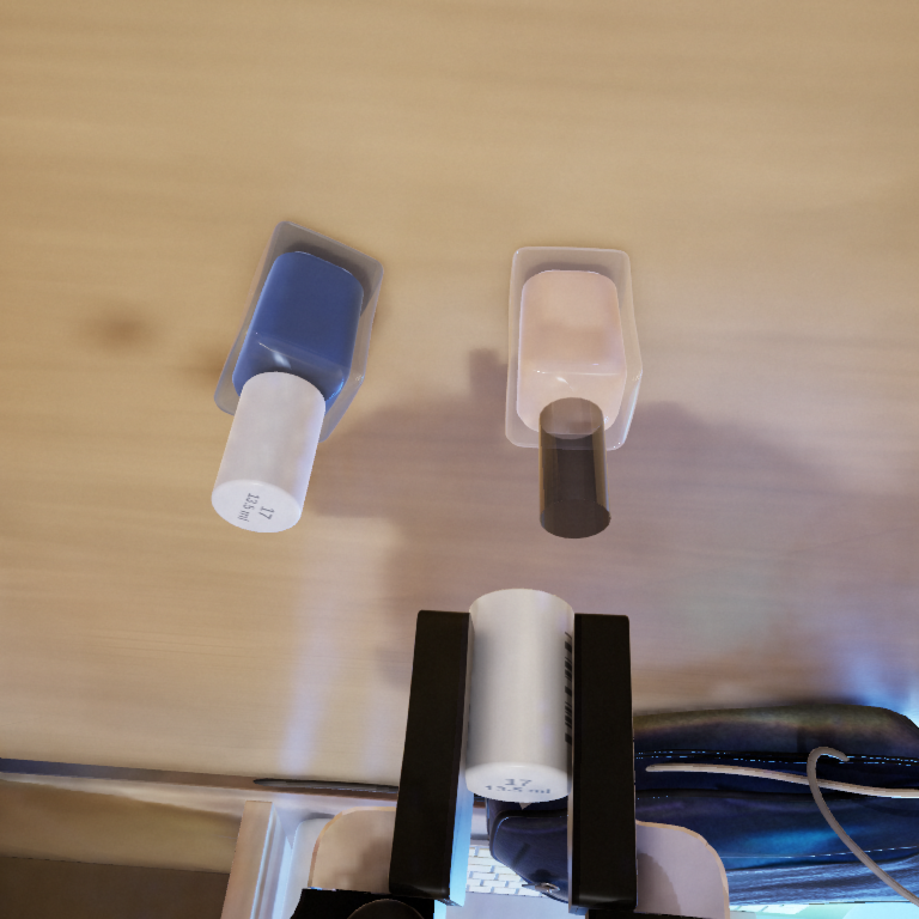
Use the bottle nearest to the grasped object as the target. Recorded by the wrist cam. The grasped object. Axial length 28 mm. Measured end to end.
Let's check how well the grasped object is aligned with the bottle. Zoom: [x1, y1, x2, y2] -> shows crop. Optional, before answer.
[210, 390, 720, 900]
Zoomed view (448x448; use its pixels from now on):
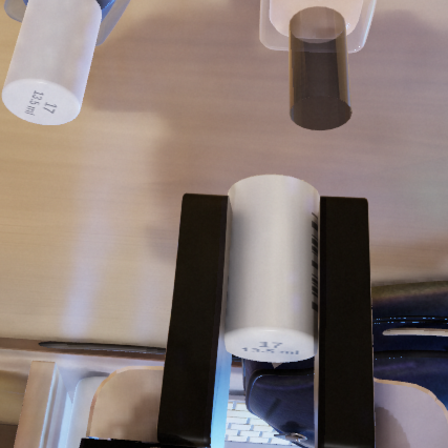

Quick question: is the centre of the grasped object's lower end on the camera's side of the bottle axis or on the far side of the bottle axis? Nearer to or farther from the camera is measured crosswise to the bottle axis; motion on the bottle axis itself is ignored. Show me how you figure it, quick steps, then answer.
Leading end at (273,196), bottle at (320,113)
Gap along the axis ≈ 22.4 mm
Pushed straight on, it lands at (274,99)
Its miss has a component of 15.1 px towards the camera
Scale that way ≈ 2.75 px/mm
Offset = 15.1 / 2.75 = 5.5 mm
Final answer: camera's side
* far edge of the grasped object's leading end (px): (274,217)
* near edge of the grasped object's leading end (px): (271,173)
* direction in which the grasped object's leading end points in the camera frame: [0.07, -0.78, 0.62]
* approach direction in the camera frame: [0.06, -0.78, 0.62]
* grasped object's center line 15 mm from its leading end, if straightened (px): (272,274)
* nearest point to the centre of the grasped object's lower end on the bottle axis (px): (324,210)
